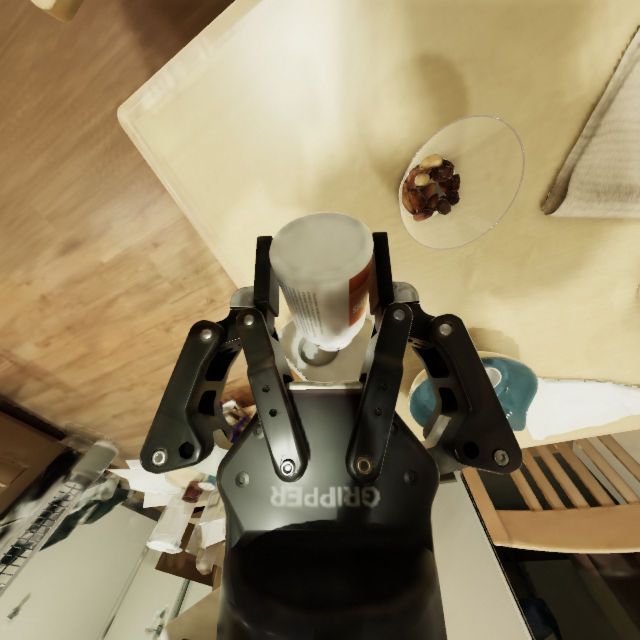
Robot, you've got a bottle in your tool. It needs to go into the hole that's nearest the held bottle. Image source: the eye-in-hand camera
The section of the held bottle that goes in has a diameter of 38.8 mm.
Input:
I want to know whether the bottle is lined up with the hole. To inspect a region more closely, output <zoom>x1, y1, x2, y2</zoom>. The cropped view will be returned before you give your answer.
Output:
<zoom>240, 190, 450, 400</zoom>
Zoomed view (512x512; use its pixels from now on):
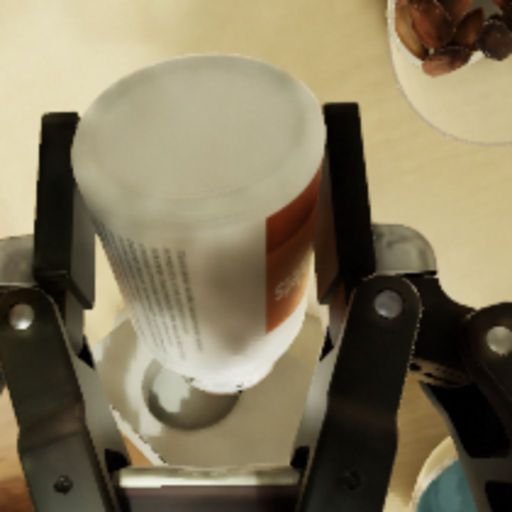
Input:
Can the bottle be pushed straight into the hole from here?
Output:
Not yet. Move the bottle 14.1 mm to the left and 10.0 mm further from the camera. Then slide it straight in.
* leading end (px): [223, 345]
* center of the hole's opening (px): [191, 382]
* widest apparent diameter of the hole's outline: 101 px
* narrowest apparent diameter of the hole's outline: 90 px
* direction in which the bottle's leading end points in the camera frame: [0.11, 0.55, 0.83]
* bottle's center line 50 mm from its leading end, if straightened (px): [209, 243]
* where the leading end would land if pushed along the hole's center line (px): [230, 398]
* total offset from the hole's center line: 17.3 mm
